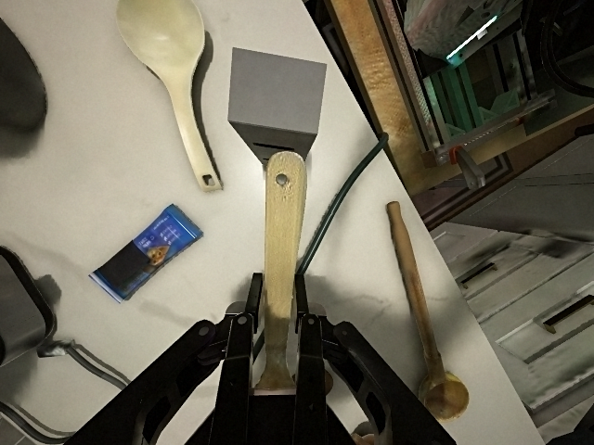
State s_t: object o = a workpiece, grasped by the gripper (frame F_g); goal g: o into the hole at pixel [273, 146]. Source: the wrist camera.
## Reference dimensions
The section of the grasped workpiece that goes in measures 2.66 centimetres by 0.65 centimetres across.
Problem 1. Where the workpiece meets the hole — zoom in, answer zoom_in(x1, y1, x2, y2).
zoom_in(190, 100, 380, 290)
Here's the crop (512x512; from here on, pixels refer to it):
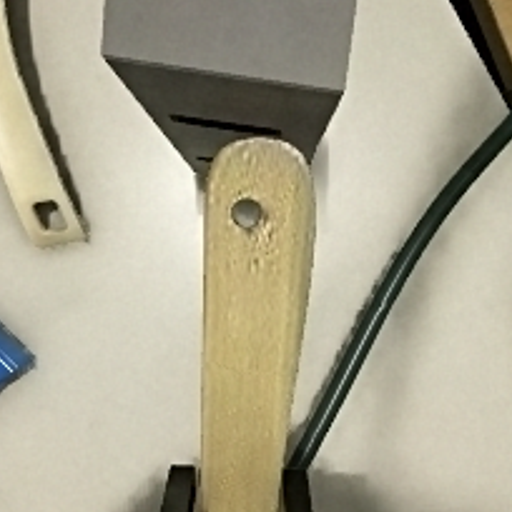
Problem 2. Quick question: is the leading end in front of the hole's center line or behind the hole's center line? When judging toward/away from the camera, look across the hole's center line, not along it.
in front
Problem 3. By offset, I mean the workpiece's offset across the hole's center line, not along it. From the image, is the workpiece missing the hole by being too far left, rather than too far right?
No
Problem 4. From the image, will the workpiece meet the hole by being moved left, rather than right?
Yes
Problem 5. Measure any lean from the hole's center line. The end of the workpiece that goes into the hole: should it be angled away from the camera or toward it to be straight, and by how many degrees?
Away from the camera, 8°
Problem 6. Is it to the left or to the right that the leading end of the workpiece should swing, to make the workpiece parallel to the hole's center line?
right
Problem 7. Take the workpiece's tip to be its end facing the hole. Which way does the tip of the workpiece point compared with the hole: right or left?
Left
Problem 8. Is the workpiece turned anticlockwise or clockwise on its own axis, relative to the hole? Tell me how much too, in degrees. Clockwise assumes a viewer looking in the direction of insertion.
clockwise, 2°
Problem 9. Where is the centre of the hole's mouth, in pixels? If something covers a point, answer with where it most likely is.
[226, 126]
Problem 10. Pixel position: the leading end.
[264, 138]
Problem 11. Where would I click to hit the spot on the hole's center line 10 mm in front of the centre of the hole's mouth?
[222, 163]
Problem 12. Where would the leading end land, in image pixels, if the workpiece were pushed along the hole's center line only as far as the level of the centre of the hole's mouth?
[267, 112]
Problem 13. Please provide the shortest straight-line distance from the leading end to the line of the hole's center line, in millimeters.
21.4 mm
